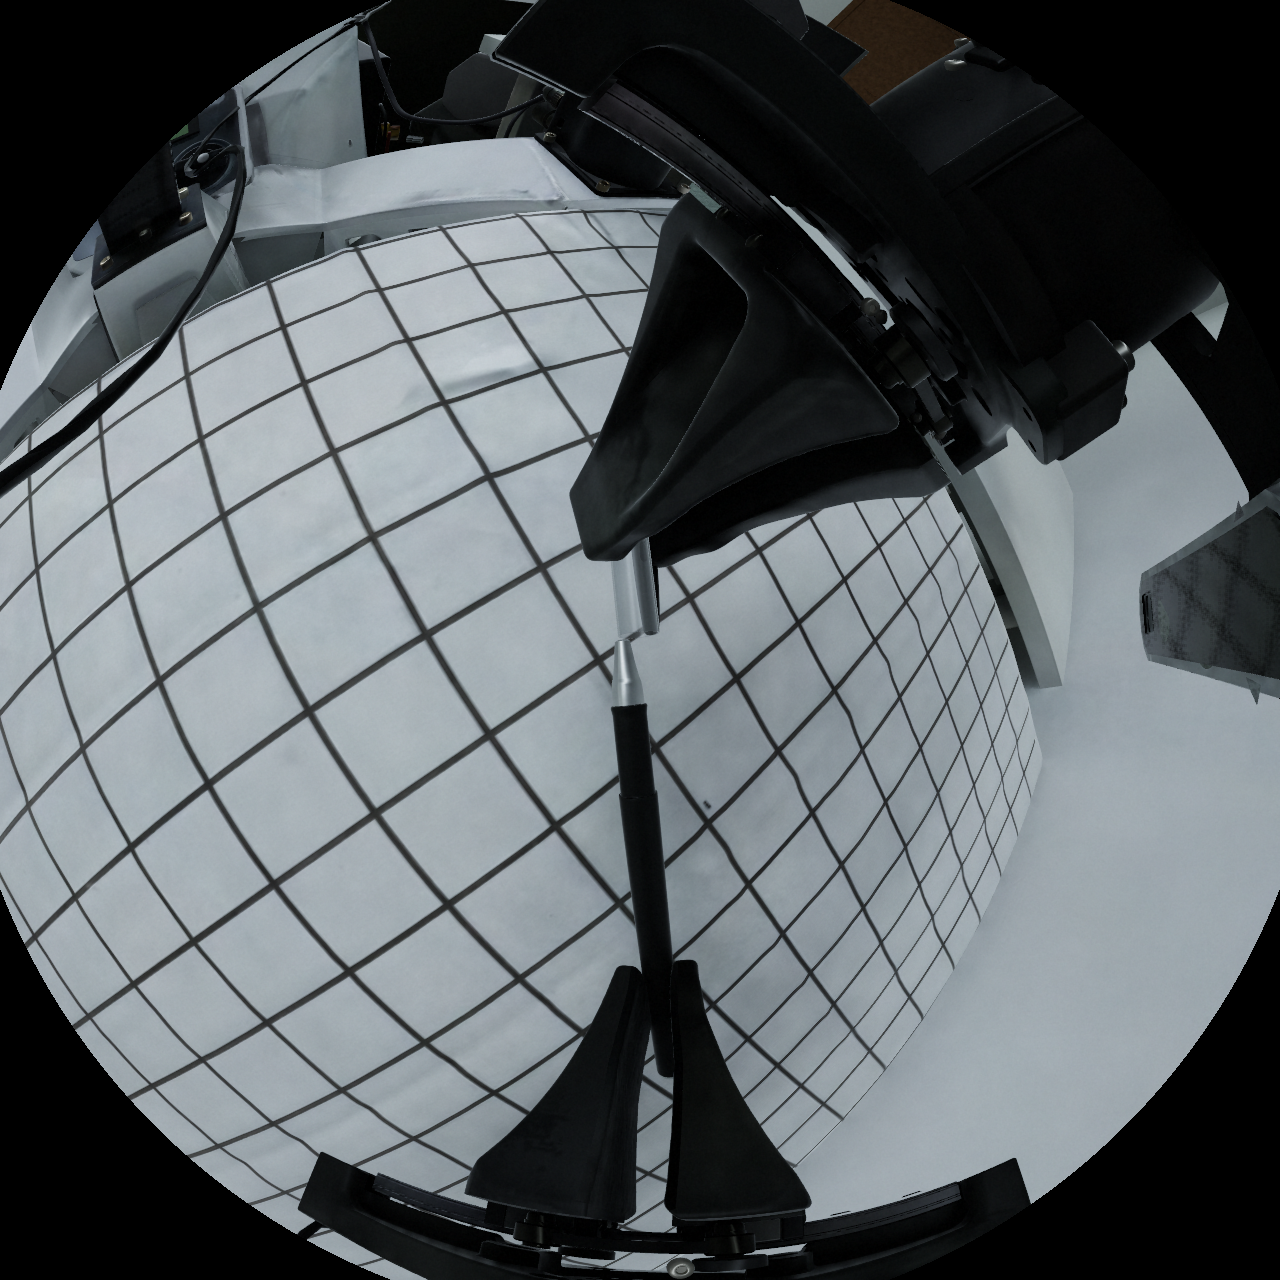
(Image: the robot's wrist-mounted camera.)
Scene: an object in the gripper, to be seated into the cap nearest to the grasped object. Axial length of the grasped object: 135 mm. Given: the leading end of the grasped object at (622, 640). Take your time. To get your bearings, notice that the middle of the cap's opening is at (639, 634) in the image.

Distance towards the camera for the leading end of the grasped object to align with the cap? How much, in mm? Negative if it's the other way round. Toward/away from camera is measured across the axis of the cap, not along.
+2.3

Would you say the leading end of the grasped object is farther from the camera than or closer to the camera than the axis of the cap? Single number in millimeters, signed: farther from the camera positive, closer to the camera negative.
+2.3

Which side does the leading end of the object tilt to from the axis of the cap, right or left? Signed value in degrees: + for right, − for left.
0

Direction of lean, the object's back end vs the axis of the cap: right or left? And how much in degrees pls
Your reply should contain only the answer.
0°

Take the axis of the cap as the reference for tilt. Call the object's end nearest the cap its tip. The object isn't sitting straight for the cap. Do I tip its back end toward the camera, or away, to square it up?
Toward

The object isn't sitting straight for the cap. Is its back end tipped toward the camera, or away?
Away

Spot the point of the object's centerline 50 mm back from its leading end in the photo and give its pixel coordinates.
(643, 844)

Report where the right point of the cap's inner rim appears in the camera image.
(658, 632)

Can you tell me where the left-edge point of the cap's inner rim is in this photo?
(619, 636)

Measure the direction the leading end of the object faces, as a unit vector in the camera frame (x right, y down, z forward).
[-0.10, -0.99, 0.06]

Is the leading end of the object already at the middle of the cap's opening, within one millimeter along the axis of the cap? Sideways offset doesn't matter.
yes

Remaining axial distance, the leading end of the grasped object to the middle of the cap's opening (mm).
0.5 mm

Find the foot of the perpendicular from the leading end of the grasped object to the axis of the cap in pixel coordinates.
(639, 636)

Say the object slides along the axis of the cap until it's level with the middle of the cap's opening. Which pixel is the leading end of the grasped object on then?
(622, 638)

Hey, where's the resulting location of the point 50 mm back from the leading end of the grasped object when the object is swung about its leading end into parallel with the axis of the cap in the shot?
(645, 848)

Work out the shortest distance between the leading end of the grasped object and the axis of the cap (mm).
4.6 mm
